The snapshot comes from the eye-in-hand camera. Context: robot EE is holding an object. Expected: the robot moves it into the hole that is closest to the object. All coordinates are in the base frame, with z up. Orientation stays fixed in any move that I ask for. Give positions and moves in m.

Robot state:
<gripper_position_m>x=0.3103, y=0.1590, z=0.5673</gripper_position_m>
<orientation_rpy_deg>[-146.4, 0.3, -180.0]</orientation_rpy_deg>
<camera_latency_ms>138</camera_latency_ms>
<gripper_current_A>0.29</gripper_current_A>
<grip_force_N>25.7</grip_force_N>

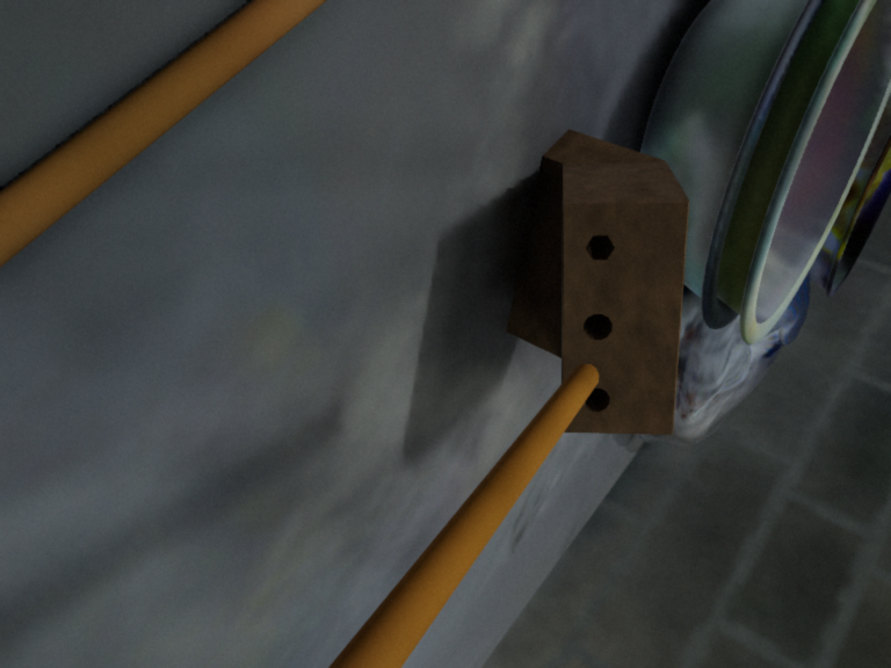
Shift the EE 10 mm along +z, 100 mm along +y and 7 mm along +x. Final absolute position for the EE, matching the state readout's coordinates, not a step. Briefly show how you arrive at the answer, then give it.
Now at x=0.3103, y=0.1590, z=0.5673
Move by x=0.0070, y=0.1000, z=0.0100
x: 0.3103 + 0.0070 = 0.3173
y: 0.1590 + 0.1000 = 0.2590
z: 0.5673 + 0.0100 = 0.5773
=> x=0.3173, y=0.2590, z=0.5773
